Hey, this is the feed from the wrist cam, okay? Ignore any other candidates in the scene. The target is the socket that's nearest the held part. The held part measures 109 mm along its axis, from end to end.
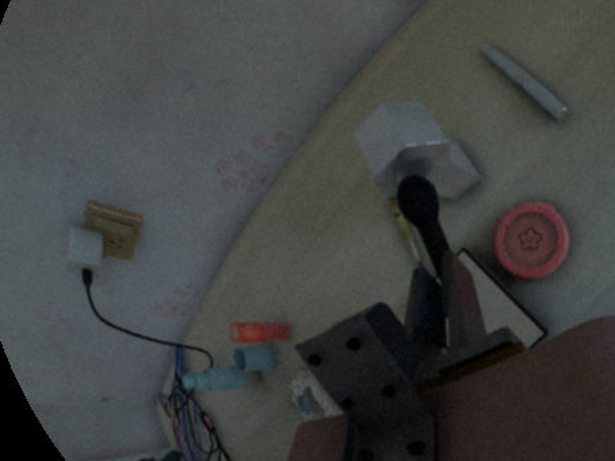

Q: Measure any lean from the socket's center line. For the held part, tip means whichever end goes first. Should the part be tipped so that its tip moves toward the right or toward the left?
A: Its tip should move toward the left.
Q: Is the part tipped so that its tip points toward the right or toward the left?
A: Its tip points toward the right.
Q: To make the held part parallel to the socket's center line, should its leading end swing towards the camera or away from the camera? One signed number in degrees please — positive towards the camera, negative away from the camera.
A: 3.7
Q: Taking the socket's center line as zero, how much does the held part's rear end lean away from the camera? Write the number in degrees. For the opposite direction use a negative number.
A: -3.7
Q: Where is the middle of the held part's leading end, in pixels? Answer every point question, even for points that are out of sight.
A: (409,178)
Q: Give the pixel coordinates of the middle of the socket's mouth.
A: (415,171)
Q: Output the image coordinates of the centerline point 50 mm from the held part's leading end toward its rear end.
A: (435,242)
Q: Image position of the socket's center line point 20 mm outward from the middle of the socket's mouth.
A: (428,194)
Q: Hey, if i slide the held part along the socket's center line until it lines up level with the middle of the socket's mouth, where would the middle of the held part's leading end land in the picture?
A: (407,175)
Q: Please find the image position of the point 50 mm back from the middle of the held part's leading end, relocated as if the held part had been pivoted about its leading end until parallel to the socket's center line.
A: (442,240)
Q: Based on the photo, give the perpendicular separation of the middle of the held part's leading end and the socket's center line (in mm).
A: 6.2 mm
